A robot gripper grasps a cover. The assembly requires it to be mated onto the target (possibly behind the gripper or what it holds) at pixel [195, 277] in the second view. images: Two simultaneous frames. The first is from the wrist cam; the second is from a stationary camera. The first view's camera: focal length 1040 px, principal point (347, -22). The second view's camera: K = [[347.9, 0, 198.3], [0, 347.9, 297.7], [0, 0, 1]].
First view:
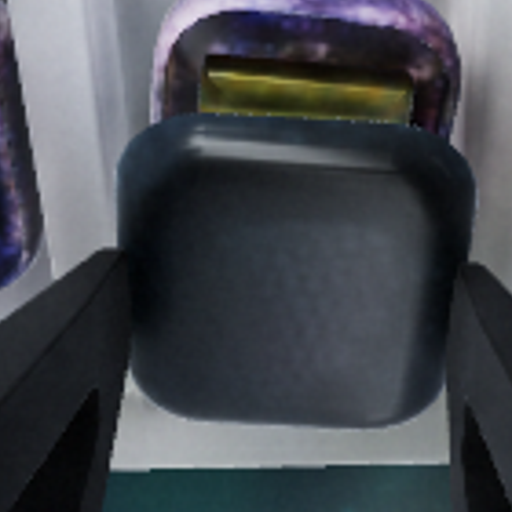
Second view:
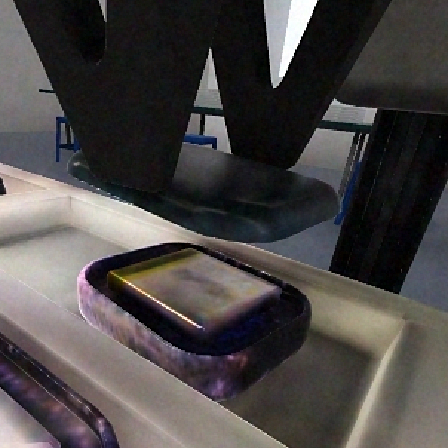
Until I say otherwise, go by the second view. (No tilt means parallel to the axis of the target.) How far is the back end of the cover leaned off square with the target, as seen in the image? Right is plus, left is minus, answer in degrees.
3°
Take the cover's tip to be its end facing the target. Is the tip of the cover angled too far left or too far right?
Too far left
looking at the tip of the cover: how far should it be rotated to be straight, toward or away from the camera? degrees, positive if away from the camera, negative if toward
-3°
